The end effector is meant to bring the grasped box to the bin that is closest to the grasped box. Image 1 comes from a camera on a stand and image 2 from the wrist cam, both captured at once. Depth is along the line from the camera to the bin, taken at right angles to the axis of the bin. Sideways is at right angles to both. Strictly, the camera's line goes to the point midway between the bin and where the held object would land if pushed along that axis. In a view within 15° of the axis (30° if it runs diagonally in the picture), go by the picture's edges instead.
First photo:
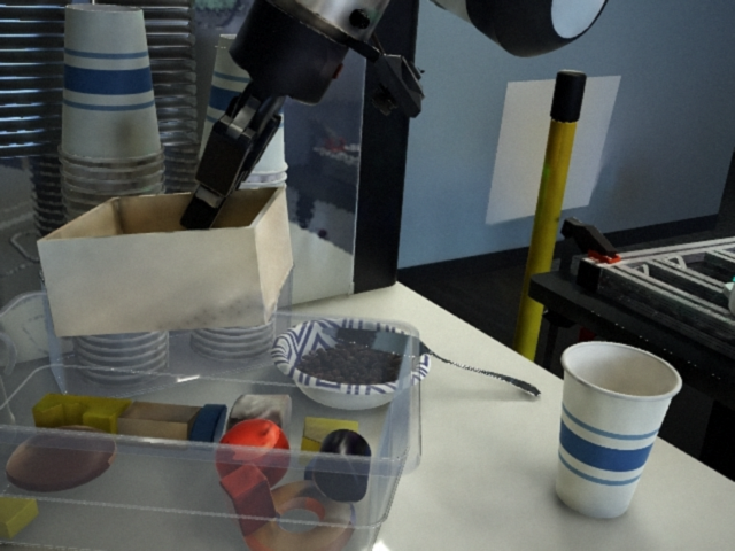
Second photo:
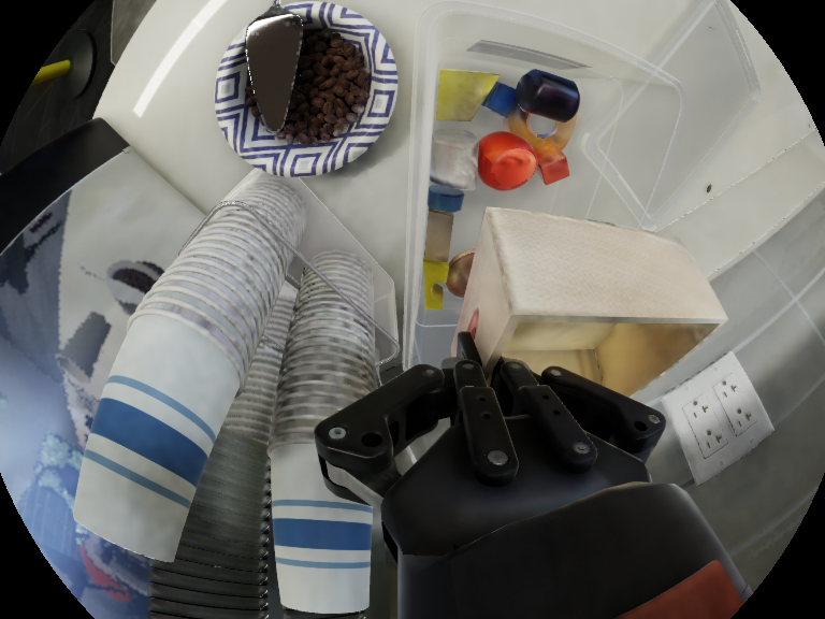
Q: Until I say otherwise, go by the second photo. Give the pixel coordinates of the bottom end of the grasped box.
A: x=560, y=299

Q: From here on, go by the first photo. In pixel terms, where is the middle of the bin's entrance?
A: x=187, y=362

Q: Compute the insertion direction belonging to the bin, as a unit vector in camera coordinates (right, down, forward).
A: [-0.07, 0.92, 0.38]

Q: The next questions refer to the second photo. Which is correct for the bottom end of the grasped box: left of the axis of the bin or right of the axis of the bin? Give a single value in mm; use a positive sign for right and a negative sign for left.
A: -2

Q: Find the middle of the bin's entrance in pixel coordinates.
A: x=537, y=254

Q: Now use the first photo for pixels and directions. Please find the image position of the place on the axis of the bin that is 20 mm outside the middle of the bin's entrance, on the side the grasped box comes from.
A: x=187, y=337

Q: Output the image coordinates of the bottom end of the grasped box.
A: x=187, y=296

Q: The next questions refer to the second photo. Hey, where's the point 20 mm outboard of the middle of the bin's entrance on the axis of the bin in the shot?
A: x=547, y=270

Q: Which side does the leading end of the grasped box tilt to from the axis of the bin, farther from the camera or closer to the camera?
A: closer

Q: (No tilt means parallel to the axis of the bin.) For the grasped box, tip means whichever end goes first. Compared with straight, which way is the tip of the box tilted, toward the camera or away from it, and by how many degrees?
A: Toward the camera, 3°

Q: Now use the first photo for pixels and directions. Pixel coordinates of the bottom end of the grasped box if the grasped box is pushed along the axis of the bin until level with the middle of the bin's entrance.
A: x=188, y=360

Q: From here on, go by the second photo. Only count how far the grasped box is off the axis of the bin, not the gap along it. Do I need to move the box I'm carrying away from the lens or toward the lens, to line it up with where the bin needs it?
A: I need to move it away from the lens.

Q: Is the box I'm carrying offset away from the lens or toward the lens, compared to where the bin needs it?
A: It's offset toward the lens.

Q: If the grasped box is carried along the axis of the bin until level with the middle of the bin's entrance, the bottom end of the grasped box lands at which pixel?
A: x=534, y=254

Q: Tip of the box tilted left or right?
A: Right

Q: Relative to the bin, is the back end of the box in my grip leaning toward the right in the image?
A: No

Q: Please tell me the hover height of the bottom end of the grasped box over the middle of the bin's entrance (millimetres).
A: 50 mm

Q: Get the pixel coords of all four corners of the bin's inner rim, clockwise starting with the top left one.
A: x=433, y=9, x=684, y=93, x=561, y=362, x=410, y=374

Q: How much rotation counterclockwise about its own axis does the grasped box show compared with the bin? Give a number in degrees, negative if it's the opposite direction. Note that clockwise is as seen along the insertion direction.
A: 1

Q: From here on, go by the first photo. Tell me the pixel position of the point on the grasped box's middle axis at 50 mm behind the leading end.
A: x=176, y=226

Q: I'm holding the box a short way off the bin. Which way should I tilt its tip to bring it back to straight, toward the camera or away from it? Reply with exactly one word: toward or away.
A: away

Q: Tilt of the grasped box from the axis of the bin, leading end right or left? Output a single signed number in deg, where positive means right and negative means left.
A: 7

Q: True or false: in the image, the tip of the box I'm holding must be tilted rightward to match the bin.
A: False
